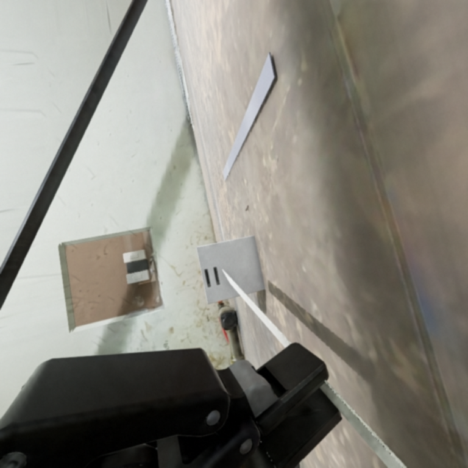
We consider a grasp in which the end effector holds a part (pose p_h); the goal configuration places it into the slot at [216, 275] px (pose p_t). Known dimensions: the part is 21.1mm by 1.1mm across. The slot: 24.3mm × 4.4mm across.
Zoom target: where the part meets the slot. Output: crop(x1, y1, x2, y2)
crop(170, 230, 270, 330)
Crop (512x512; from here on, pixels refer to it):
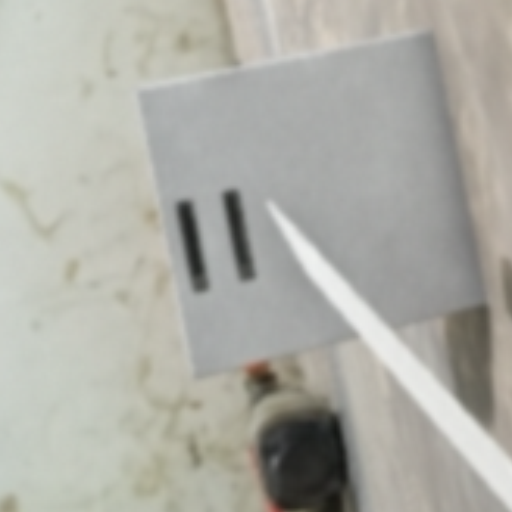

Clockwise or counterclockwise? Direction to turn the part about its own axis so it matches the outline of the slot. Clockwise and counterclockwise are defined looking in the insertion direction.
clockwise

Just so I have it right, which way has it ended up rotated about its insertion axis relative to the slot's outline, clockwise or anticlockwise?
Anticlockwise

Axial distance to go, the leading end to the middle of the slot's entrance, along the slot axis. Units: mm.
Hard to tell when looking along the axis: probably 3 to 33 mm. A side view would help.

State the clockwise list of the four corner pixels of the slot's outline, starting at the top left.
x=221, y=192, x=238, y=188, x=256, y=278, x=240, y=282

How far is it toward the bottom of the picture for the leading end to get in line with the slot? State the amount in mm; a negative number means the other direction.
4

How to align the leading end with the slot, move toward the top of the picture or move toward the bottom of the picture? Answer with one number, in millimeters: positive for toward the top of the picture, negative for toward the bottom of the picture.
-4

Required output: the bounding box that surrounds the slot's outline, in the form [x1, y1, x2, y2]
[221, 188, 256, 282]

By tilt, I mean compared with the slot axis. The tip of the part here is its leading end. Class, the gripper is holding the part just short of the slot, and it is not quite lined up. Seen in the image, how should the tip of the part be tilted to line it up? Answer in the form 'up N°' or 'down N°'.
down 8.8°

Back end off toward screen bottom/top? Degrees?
Toward screen bottom, 8.8°

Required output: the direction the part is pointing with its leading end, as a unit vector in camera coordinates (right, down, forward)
[-0.30, -0.11, 0.95]

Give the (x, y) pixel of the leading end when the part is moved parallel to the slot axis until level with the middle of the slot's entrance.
x=273, y=221

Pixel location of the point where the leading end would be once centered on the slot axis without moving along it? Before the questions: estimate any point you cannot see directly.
x=250, y=251

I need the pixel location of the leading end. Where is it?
x=288, y=236

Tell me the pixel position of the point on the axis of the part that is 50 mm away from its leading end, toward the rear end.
x=355, y=311

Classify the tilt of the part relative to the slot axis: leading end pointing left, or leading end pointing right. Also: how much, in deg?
left, 6.9°

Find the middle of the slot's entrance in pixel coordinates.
x=239, y=235

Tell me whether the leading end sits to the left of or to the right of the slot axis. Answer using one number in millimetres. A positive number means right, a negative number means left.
9

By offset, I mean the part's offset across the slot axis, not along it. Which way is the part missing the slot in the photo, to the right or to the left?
It's missing it to the right.
